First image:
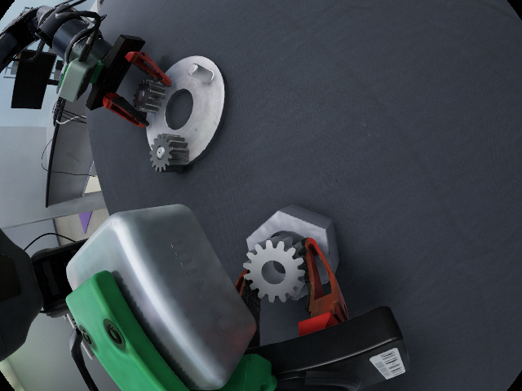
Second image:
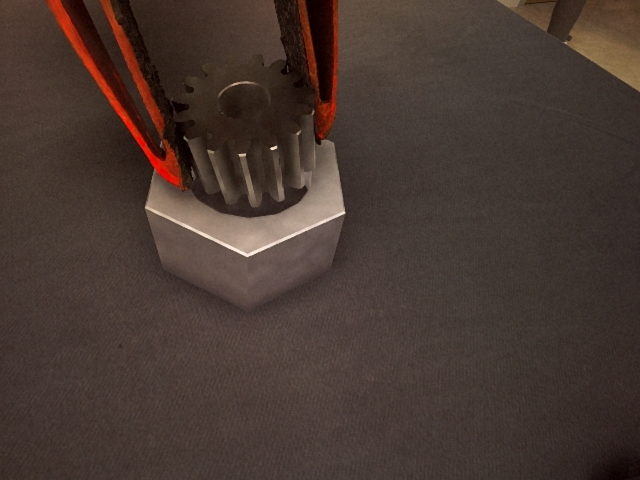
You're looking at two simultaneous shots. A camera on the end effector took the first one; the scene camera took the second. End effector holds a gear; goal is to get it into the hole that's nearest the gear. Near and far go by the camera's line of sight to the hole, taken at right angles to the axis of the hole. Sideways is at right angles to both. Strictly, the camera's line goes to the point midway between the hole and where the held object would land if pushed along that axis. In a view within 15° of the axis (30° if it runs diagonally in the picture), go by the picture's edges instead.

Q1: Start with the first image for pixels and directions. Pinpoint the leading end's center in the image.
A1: [283, 263]

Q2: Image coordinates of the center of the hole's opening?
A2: [287, 259]

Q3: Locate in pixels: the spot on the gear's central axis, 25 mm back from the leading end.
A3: [273, 272]

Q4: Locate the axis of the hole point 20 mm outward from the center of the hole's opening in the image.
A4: [277, 269]

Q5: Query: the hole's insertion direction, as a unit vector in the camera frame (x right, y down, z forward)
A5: [0.45, -0.10, 0.89]

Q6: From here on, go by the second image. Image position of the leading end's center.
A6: [255, 157]

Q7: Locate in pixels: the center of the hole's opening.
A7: [250, 170]

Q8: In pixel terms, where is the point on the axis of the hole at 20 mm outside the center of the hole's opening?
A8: [249, 122]

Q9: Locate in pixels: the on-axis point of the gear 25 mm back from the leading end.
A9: [243, 100]

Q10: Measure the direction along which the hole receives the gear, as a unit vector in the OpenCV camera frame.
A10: [-0.13, 0.62, 0.78]

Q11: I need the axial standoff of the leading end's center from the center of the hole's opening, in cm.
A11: 0.45 cm

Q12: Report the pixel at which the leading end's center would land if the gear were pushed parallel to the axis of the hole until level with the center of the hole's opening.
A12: [255, 167]

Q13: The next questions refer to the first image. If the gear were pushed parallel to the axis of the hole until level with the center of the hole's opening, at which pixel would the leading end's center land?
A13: [285, 261]

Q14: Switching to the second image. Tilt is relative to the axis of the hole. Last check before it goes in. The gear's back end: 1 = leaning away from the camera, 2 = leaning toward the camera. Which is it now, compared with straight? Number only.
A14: 2

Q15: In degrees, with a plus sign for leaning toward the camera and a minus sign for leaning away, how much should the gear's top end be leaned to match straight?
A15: -8°

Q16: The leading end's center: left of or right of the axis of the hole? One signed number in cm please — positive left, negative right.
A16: -0.19

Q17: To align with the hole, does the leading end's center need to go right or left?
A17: Left

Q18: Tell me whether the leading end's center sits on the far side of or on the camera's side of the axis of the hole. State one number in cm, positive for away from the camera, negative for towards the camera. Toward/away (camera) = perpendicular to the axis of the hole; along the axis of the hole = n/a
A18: 0.18

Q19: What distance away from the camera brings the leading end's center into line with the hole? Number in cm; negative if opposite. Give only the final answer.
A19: -0.18

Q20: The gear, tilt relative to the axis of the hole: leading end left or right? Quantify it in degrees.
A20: Right, 8 deg

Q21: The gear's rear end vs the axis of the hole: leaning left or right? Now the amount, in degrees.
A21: Left, 8 deg

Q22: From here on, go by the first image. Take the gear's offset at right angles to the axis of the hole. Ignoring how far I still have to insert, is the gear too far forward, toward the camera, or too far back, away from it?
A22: It's too far back.

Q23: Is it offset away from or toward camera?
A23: Away
